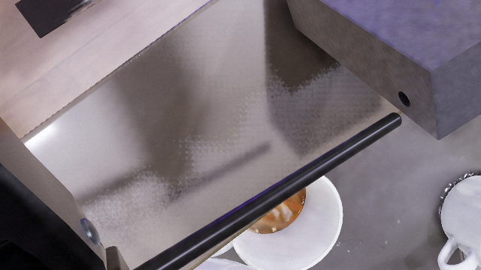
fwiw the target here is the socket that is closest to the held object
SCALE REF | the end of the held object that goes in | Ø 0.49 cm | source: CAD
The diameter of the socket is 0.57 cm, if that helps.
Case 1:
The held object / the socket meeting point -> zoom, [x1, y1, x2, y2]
[301, 30, 481, 210]
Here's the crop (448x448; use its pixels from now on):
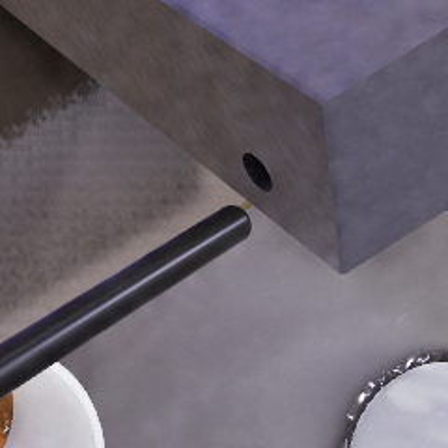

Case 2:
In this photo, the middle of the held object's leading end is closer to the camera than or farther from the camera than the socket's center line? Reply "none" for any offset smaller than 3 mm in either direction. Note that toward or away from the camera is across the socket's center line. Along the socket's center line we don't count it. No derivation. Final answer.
Closer

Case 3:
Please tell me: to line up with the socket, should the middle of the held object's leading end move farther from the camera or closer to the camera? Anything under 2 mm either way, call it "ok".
Farther

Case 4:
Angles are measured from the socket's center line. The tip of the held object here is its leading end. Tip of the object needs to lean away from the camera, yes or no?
No

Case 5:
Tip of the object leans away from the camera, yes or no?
Yes

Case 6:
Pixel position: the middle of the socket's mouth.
(257, 172)

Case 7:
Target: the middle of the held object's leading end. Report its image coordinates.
(241, 219)

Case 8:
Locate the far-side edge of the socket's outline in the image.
(249, 177)

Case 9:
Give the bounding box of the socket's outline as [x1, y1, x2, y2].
[242, 152, 272, 191]

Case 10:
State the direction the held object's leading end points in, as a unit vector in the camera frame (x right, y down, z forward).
[0.82, -0.46, 0.32]

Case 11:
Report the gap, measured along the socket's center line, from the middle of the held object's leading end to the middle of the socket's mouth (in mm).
8.1 mm

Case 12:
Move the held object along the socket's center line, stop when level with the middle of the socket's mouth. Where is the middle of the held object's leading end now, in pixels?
(298, 183)

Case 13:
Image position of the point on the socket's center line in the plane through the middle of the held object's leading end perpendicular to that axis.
(203, 205)

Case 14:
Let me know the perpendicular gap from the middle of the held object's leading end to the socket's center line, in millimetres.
9.0 mm
